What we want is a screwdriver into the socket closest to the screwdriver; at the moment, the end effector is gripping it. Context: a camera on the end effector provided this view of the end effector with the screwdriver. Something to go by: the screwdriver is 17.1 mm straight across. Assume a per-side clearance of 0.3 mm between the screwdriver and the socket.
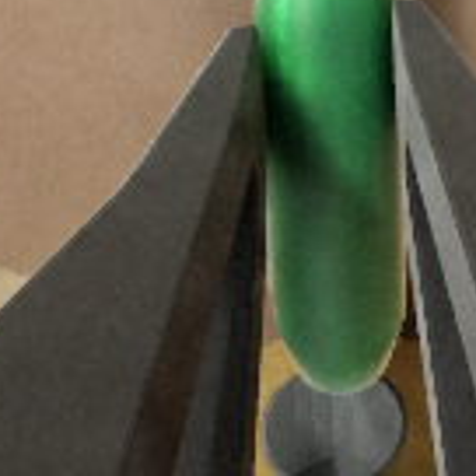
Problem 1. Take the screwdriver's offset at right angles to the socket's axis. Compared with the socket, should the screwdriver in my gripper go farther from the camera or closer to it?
It should go closer to the camera.
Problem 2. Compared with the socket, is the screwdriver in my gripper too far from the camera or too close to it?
It's too far from the camera.
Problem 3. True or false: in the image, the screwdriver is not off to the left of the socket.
True
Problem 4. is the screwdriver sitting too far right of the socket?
yes
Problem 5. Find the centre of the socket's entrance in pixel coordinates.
[333, 423]
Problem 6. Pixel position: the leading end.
[342, 359]
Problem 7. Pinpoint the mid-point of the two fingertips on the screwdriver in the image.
[327, 54]
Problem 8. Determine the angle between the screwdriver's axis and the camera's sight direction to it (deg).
44°
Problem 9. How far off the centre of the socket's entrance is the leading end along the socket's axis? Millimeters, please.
8 mm
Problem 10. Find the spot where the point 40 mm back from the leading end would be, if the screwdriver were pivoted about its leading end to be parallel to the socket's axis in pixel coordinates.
[329, 94]
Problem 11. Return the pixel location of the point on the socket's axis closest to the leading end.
[331, 376]
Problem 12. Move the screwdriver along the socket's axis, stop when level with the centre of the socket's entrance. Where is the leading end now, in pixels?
[345, 406]
